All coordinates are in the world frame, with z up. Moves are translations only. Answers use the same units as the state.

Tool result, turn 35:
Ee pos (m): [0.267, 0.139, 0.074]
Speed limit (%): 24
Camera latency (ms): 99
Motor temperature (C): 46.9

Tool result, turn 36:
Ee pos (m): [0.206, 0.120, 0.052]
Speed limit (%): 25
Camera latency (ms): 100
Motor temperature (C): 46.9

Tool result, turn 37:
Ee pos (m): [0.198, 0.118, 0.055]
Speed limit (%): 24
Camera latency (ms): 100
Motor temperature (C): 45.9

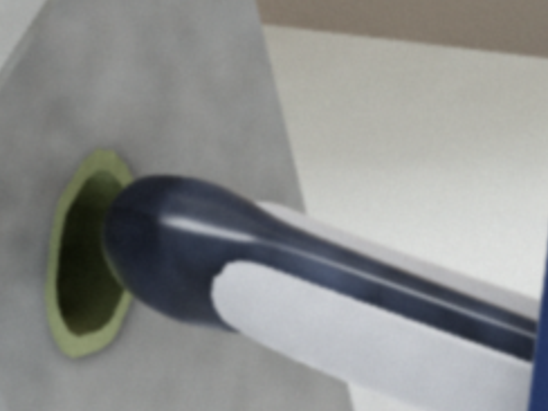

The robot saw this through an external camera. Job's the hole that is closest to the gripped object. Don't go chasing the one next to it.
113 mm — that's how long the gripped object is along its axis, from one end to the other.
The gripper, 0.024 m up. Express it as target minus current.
[0.000, 0.000, 0.024]
